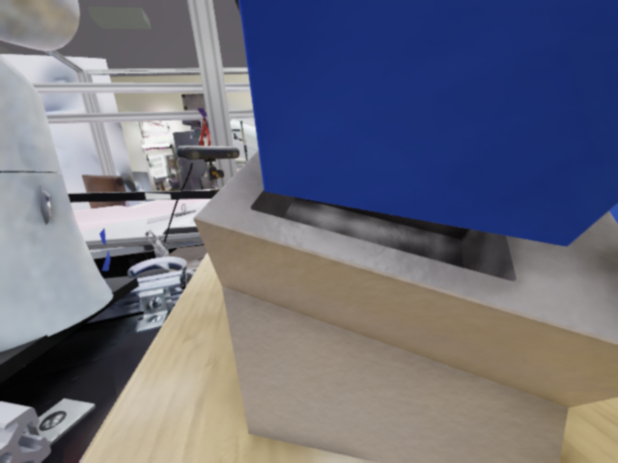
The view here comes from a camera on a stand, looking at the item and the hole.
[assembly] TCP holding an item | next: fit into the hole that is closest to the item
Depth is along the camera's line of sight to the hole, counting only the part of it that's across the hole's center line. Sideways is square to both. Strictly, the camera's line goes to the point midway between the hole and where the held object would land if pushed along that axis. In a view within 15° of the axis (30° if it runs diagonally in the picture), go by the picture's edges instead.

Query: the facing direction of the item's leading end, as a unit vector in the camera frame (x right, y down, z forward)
[-0.02, 0.69, 0.72]
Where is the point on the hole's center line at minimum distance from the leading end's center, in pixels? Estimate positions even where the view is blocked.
(388, 170)
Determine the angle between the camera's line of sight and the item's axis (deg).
58.5°
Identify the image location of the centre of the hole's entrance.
(379, 199)
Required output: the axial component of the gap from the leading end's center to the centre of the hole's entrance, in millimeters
10.0 mm
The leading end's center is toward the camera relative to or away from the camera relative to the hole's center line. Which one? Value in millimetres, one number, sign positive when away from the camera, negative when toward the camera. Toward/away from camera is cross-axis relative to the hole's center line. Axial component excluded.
-1.3
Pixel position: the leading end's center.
(402, 176)
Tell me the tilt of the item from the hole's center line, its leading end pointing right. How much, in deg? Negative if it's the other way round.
1.0
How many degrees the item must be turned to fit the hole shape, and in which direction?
4.7° clockwise
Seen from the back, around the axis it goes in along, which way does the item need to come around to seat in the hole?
Clockwise
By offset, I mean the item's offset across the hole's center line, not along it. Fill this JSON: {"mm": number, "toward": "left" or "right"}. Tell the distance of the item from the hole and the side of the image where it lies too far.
{"mm": 3.8, "toward": "right"}
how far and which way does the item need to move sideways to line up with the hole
3.8 mm left
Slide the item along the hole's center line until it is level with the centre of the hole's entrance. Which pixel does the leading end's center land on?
(391, 206)
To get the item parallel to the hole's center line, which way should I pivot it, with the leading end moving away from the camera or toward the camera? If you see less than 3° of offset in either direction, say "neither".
neither
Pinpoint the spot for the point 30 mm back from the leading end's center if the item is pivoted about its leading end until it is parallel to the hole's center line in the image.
(456, 27)
